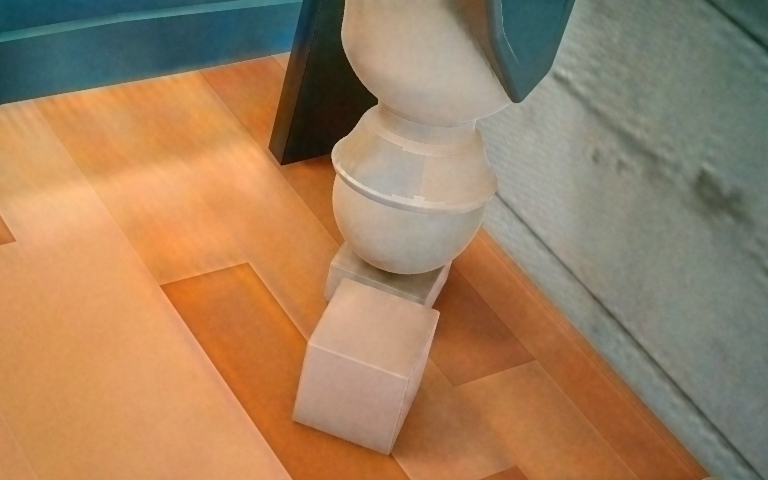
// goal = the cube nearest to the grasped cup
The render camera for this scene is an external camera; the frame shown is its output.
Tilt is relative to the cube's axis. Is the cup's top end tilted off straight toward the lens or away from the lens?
Away from the lens, 11.0 degrees.
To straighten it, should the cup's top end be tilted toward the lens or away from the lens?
Toward the lens, 11.0 degrees.
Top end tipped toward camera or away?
away
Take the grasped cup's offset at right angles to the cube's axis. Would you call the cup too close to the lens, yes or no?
No
